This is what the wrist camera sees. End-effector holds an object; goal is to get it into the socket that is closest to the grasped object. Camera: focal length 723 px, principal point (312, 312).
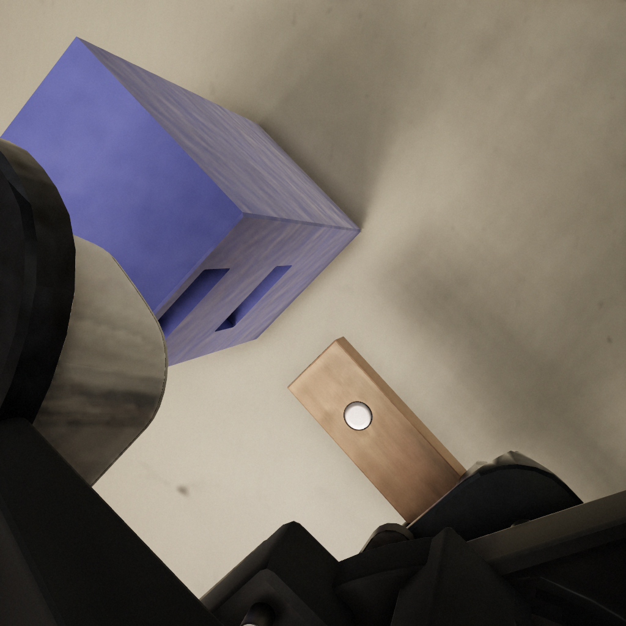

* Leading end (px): (314, 361)
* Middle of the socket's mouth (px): (253, 298)
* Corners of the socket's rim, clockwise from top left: (276, 266), (292, 265), (233, 327), (213, 332)
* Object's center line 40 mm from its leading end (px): (427, 484)
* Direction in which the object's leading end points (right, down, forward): [-0.67, -0.73, 0.15]
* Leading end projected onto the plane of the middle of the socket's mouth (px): (254, 295)
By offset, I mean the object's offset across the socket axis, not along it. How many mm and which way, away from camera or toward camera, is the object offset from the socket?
1.9 mm toward the camera.
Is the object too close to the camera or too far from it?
Too close
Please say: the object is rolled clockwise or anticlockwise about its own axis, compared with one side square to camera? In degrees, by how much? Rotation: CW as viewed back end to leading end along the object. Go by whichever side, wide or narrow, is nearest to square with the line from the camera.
Anticlockwise, 19 degrees
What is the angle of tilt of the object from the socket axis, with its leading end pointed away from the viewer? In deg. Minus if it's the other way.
0
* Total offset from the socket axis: 2.0 mm
